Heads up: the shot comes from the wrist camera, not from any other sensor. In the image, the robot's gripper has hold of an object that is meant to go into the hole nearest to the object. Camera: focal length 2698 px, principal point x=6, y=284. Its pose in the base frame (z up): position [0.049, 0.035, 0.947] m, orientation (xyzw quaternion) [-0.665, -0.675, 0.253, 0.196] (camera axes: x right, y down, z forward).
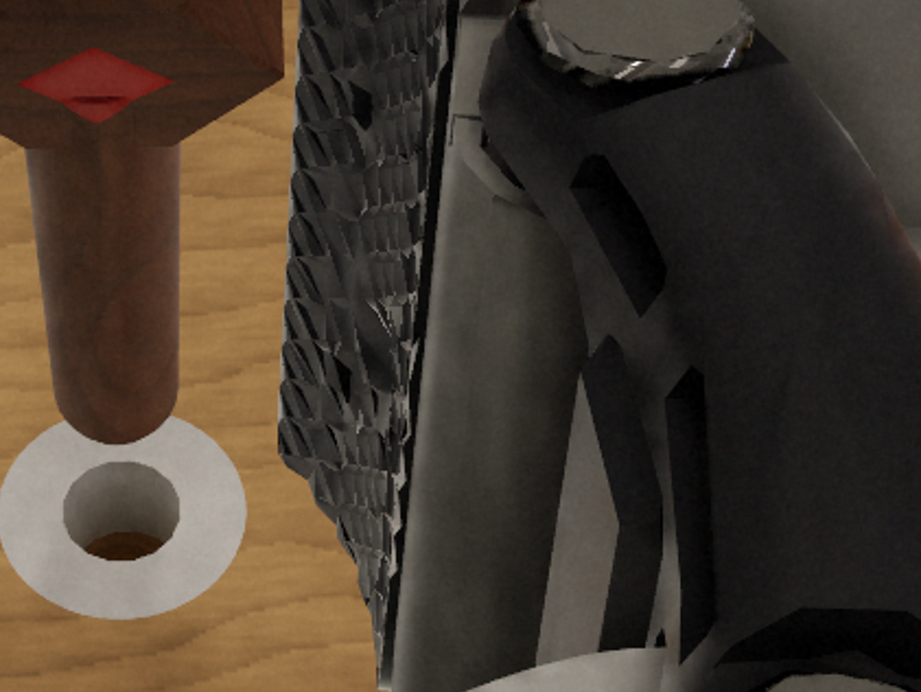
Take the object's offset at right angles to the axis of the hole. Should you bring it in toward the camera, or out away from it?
Out away from it

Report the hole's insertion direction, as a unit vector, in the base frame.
[0.00, 0.00, -1.00]

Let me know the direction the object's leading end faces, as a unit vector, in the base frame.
[-0.26, -0.02, -0.96]

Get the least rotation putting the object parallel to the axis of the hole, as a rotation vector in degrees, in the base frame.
[1, -15, 0]

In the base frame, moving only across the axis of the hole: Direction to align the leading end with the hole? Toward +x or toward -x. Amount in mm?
-x, 2.8 mm

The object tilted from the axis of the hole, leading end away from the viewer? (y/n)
yes

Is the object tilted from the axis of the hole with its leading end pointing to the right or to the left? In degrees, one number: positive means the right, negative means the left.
0

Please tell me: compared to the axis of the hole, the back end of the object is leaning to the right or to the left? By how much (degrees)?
0°
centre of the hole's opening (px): x=121, y=510
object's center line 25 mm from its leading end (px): x=110, y=296
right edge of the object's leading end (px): x=170, y=395
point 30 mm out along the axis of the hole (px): x=108, y=326
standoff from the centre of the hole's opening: 22.9 mm
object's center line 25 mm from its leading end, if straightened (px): x=104, y=225
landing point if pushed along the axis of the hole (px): x=126, y=535
